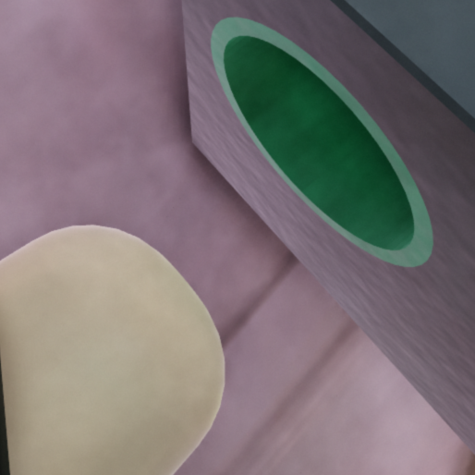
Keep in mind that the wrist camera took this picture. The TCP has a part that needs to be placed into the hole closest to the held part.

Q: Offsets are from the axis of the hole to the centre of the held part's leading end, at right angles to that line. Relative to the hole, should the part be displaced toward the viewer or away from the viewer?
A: Toward the viewer
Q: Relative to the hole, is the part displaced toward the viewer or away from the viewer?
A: Away from the viewer
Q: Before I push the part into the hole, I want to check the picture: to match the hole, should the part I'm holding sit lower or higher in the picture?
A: higher
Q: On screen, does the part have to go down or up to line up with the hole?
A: Up
